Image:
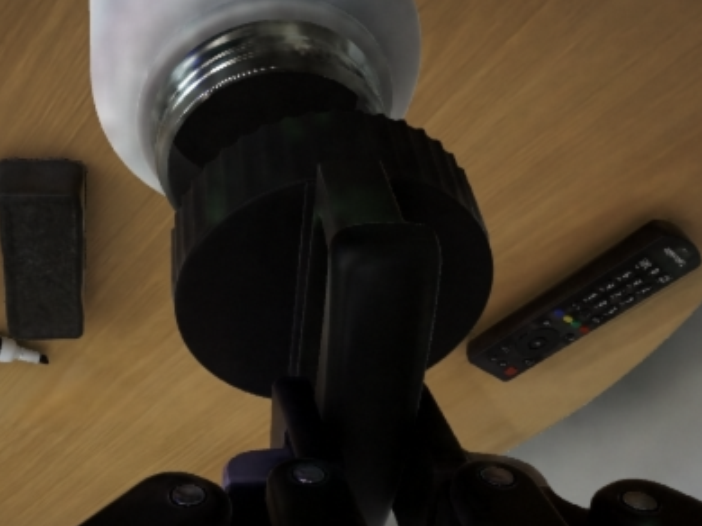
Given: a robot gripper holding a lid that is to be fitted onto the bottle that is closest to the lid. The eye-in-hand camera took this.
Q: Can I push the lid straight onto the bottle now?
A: Not yet. Swing the lid's tail end 2 deg to the right and 4 deg further from the camera, pivoting on its leading end. Shift the lid 6.9 mm to the left. Then slide it straight on.
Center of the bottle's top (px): (273, 166)
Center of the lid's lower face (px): (319, 240)
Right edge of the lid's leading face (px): (473, 206)
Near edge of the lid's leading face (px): (294, 112)
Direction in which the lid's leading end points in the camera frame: [-0.01, -0.77, 0.64]
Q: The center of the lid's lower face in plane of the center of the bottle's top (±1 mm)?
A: No
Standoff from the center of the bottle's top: 29.0 mm
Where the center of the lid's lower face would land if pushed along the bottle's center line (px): (300, 158)
